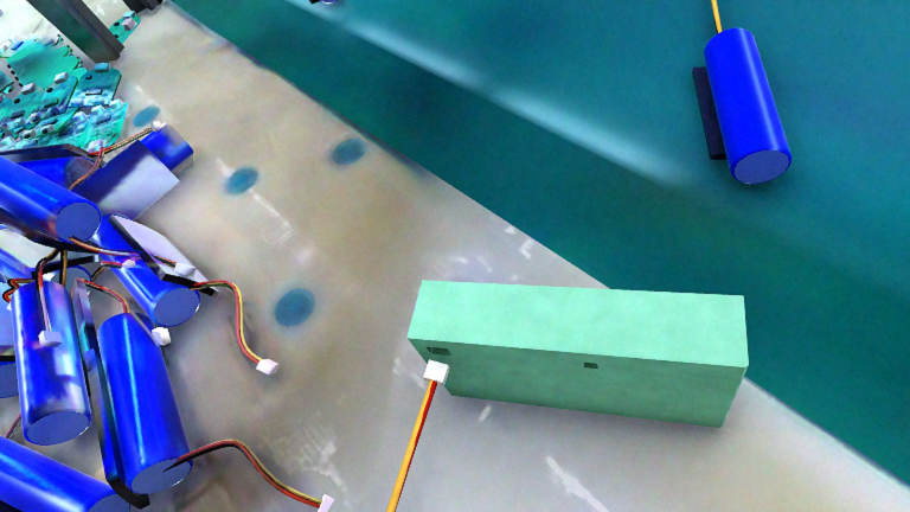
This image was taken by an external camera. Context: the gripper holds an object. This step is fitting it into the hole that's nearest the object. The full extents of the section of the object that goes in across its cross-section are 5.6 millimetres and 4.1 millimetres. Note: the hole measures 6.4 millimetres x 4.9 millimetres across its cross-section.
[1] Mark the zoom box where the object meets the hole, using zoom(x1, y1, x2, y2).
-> zoom(330, 322, 520, 512)
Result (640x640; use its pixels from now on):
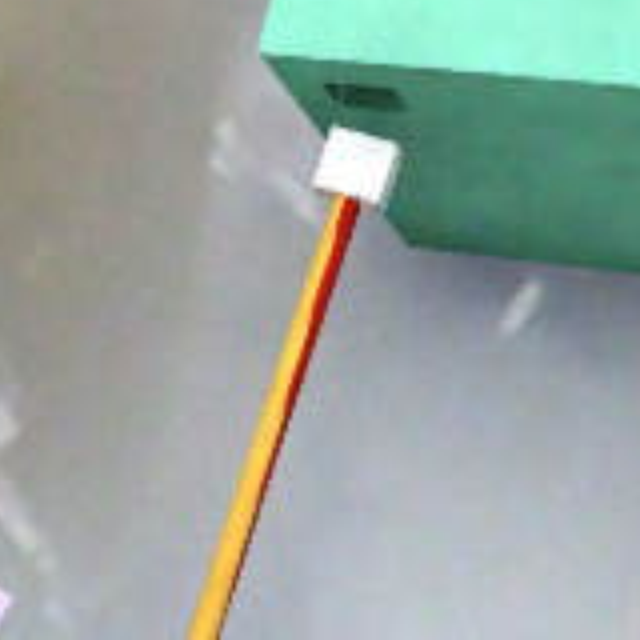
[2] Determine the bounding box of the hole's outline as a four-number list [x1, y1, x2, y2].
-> [321, 82, 409, 111]
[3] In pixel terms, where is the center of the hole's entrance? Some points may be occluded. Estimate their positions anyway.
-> (366, 97)
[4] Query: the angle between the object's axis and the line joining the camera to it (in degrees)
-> 71°
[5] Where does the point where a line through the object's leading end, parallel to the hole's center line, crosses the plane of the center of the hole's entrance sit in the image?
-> (375, 112)
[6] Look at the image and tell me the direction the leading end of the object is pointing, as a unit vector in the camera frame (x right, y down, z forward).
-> [0.31, -0.81, 0.49]
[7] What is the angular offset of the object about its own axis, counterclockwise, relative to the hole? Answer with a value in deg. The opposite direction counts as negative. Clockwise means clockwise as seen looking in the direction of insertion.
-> -10
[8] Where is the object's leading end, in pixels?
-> (368, 140)
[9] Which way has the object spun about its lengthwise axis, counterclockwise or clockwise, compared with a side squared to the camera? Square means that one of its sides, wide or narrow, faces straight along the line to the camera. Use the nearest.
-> counterclockwise
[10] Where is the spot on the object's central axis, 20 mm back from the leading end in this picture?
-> (282, 379)
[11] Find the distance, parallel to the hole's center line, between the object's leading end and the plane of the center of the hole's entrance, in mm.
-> 2.4 mm
